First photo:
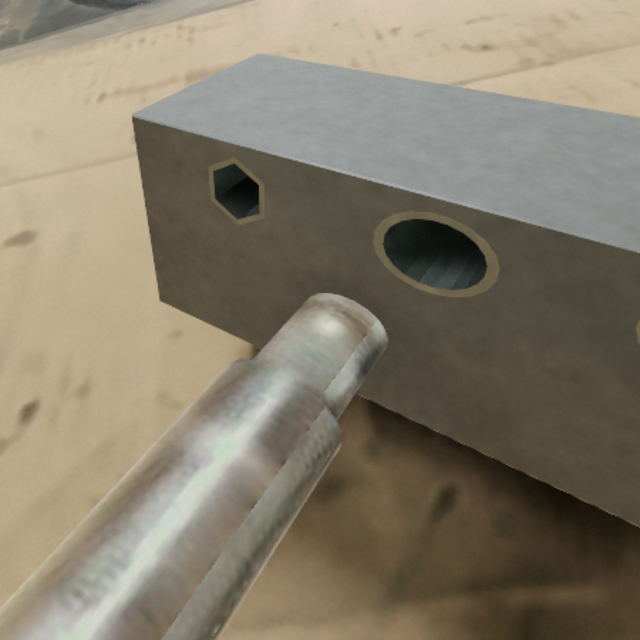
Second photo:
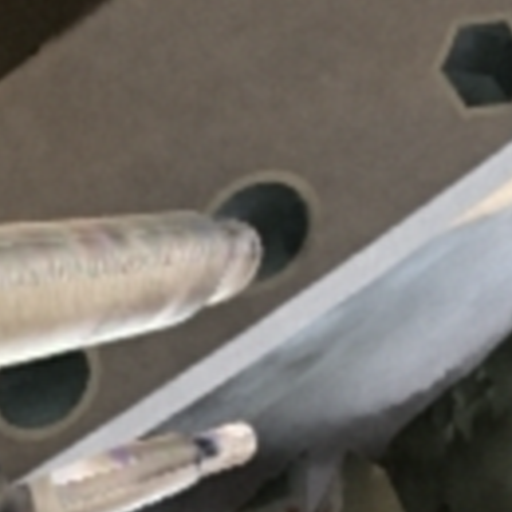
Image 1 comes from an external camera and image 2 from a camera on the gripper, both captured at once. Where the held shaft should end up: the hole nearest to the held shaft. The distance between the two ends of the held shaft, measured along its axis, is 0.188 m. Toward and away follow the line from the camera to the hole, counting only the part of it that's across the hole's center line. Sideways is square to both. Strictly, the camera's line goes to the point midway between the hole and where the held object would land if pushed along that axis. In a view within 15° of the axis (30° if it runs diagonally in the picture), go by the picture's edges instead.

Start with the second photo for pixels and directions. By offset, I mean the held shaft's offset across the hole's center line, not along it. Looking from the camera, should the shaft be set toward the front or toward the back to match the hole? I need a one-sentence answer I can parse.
It should be set toward the back.
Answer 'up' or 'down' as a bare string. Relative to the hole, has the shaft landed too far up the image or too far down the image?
down
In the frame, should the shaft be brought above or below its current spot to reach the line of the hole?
Above
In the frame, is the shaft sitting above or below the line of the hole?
Below
